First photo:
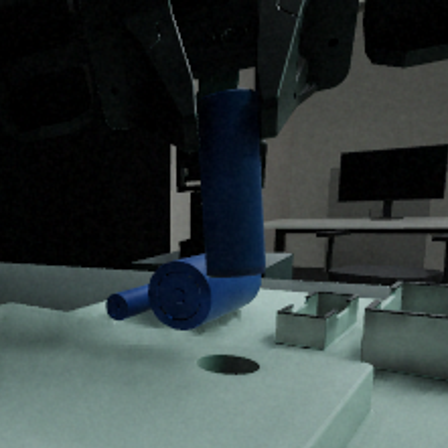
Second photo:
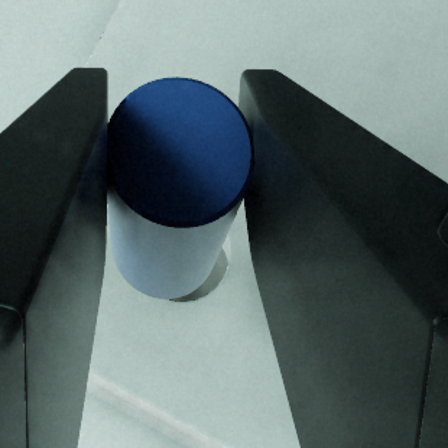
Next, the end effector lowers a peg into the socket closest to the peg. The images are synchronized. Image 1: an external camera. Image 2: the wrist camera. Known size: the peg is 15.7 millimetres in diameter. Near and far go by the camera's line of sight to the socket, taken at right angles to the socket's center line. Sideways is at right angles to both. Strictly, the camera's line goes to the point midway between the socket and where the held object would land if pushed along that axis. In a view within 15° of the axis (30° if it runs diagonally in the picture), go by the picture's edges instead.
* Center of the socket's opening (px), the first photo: [226, 363]
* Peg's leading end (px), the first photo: [235, 275]
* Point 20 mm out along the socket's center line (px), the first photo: [229, 294]
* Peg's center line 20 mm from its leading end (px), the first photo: [231, 204]
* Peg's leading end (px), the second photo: [163, 242]
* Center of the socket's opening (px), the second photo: [180, 249]
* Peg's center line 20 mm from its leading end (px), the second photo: [168, 211]
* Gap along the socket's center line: 24.7 mm
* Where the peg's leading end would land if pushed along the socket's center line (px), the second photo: [170, 282]
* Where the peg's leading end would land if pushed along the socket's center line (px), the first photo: [232, 358]

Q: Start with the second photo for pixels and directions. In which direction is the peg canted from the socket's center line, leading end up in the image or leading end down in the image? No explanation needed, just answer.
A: Up

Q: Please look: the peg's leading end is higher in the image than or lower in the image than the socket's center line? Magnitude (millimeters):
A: 5.4 mm lower

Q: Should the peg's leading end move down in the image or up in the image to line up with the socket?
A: Up

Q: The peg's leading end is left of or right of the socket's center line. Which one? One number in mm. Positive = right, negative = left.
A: -2.0

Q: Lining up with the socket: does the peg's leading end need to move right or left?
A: Right

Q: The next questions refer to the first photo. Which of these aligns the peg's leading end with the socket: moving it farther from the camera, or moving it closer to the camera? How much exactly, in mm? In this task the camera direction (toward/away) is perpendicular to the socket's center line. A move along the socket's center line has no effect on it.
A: 5.6 mm closer

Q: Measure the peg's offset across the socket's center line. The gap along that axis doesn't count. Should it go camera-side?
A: Yes.
